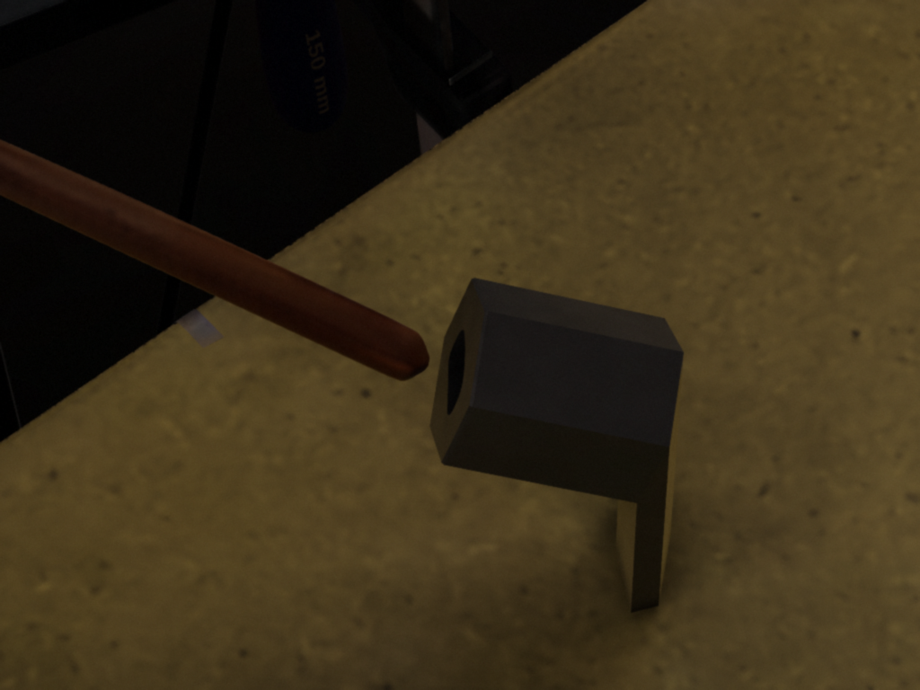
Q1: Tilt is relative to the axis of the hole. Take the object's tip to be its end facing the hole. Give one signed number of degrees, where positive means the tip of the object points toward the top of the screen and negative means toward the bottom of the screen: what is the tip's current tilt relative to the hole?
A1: -13
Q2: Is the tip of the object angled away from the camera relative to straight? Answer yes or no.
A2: yes
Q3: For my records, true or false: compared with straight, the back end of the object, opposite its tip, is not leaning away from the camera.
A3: True
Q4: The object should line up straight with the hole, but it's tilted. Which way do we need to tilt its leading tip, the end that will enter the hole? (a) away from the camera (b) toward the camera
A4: b
